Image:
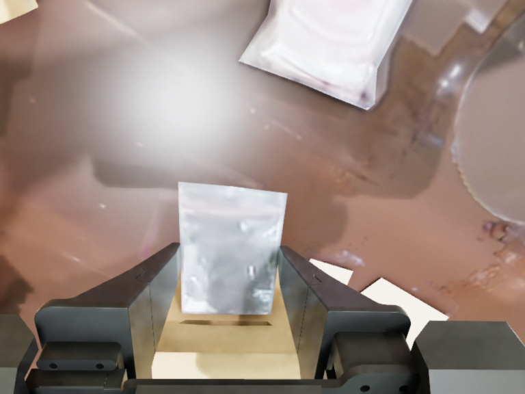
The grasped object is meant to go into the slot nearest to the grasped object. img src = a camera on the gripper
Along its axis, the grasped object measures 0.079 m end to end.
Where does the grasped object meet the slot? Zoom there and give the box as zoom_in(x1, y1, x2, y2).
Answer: zoom_in(120, 120, 340, 340)
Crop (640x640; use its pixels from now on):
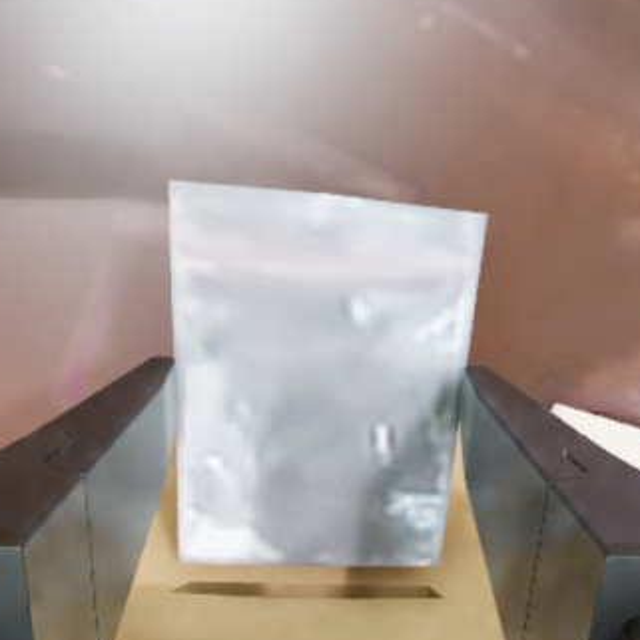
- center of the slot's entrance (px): [307, 591]
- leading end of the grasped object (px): [310, 564]
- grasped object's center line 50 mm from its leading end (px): [316, 341]
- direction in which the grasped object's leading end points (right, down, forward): [-0.06, 0.87, 0.49]
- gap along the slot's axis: 3.6 mm
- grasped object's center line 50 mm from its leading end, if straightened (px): [322, 341]
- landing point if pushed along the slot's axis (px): [309, 579]
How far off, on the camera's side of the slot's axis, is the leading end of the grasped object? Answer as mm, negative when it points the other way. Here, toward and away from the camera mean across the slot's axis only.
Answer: -3.1
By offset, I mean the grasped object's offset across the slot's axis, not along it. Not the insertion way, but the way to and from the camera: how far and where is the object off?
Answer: 3.1 mm too far from the camera
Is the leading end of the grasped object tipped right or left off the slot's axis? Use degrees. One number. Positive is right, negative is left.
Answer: 1
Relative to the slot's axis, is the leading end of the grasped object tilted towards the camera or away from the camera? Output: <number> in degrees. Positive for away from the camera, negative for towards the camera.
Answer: 0
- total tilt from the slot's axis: 1 degree
